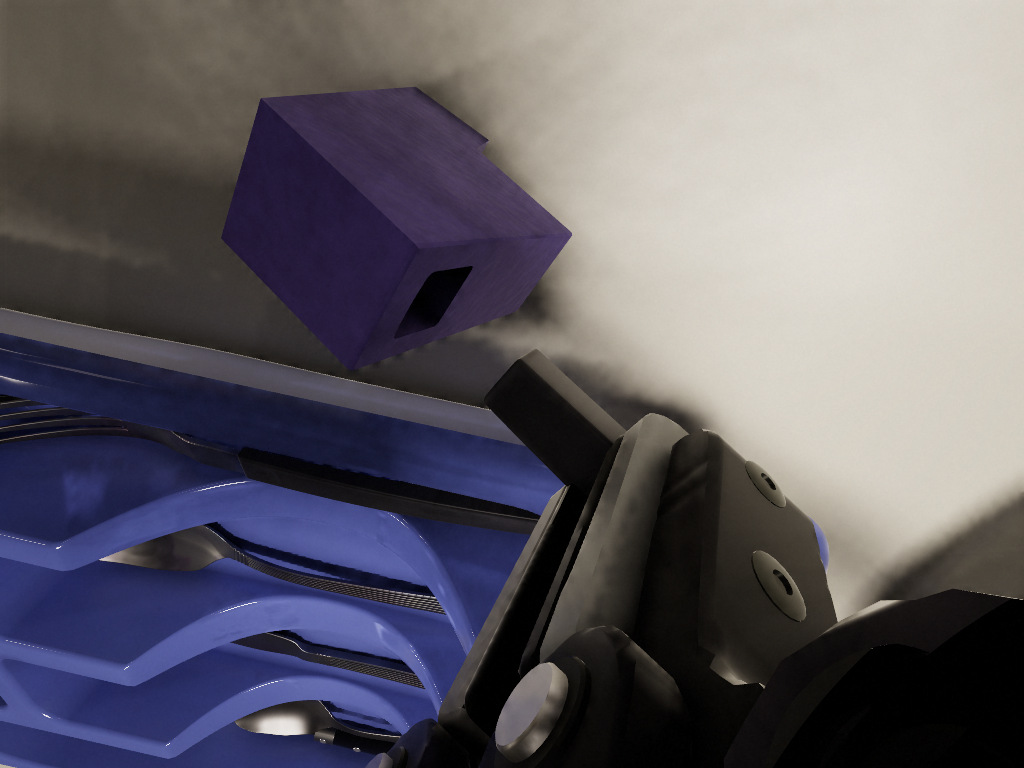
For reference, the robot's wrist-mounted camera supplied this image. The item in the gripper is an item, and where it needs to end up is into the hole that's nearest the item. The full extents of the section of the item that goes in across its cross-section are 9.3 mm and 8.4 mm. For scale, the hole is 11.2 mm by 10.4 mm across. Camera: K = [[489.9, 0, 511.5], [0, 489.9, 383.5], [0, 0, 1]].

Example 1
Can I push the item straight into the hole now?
Not yet. Tilt the item's tail end 5° closer to the camera, pivoting on its leading end. Roll it 8° counterclockwise, as seen from its tail end. Move the item 5 mm closer to the camera. Then guide it straight in.
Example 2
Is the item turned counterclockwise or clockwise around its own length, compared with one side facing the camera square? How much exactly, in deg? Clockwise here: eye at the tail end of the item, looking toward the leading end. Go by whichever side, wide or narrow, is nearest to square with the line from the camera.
counterclockwise, 23°
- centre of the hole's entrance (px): (433, 302)
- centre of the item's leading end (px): (508, 373)
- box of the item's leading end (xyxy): [479, 346, 535, 402]
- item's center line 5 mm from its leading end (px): (534, 397)
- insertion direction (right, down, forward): [-0.71, -0.69, 0.15]
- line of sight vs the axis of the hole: 68°
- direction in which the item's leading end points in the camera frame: [-0.72, -0.69, 0.07]
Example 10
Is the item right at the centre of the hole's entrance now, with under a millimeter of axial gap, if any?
no
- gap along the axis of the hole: 13 mm
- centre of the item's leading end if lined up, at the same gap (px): (502, 369)
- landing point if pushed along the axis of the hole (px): (444, 311)
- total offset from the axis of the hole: 5 mm
